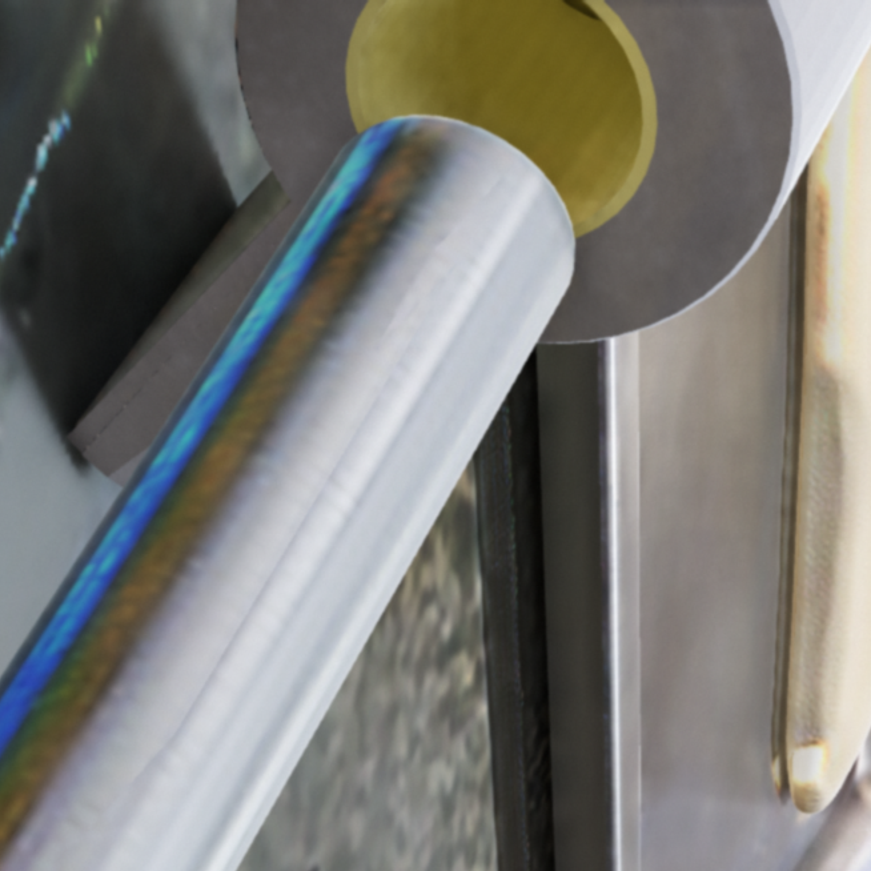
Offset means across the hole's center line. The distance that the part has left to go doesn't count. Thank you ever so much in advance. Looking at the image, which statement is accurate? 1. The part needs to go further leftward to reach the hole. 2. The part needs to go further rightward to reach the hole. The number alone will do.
1
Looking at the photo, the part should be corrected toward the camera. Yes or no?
No
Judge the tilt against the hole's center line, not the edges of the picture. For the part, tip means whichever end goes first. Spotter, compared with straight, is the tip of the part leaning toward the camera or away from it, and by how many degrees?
Toward the camera, 6°
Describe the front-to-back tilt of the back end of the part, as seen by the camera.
Leaning away from the camera
